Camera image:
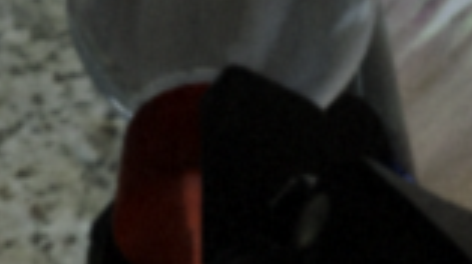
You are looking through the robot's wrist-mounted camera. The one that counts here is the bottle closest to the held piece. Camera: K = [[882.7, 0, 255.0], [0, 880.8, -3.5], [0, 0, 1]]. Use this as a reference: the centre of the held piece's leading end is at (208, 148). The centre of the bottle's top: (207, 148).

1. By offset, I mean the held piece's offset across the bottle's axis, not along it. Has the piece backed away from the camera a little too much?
No
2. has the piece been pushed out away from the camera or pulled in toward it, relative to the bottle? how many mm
pulled in toward the camera, 2.1 mm
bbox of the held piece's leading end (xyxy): [123, 82, 294, 208]
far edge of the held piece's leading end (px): (203, 208)
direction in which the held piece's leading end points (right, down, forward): [-0.01, -0.55, 0.84]
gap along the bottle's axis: 2.2 mm
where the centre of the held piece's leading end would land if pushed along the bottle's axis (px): (209, 140)
